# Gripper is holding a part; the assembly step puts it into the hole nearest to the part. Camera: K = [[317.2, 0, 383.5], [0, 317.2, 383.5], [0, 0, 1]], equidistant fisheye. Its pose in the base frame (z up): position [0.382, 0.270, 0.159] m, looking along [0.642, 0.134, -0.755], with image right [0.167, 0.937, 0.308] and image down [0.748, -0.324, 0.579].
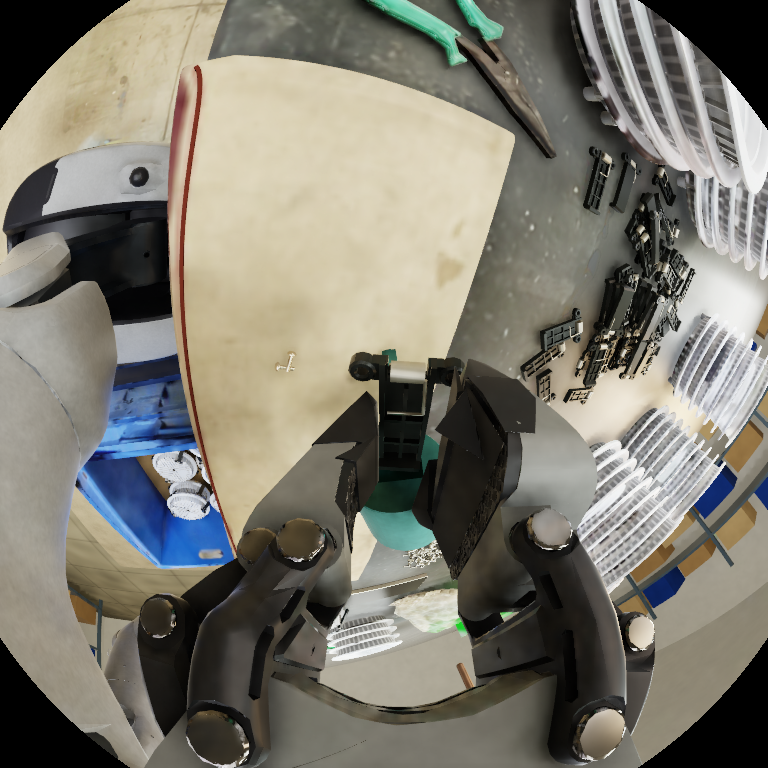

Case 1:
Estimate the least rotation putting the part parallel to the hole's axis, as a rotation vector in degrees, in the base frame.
[0, -8, 8]
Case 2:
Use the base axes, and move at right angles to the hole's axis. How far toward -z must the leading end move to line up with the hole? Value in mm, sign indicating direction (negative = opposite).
1.4
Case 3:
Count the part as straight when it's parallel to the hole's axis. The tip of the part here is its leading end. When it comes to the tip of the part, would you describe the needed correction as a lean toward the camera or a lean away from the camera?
Toward
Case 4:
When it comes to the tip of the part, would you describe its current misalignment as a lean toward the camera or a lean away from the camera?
Away
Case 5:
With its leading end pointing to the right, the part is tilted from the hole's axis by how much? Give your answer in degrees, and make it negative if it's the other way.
-9
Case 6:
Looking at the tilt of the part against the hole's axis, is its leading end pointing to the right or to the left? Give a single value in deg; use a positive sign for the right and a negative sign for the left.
-9
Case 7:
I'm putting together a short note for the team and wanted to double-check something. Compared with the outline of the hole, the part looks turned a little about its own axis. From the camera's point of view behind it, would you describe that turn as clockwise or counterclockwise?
Clockwise
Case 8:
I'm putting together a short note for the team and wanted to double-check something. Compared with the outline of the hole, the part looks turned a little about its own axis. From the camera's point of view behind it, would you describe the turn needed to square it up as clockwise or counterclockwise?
Counterclockwise
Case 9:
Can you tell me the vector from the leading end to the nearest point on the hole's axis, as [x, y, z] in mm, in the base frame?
[0.0, -1.6, -1.4]
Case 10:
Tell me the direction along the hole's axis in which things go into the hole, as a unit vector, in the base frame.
[1.00, 0.00, 0.00]
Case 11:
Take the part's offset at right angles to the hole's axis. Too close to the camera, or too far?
Too close.
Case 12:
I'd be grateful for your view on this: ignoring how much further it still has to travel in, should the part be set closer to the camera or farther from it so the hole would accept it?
farther
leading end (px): [399, 463]
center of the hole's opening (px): [395, 467]
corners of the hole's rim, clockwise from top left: [369, 457], [420, 451], [423, 477], [368, 483]
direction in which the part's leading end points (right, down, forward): [-0.01, 0.70, 0.71]
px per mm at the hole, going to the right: 2.6
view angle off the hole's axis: 35°
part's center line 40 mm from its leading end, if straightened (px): [380, 381]
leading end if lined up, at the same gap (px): [394, 461]
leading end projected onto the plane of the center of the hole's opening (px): [400, 468]
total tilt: 11°
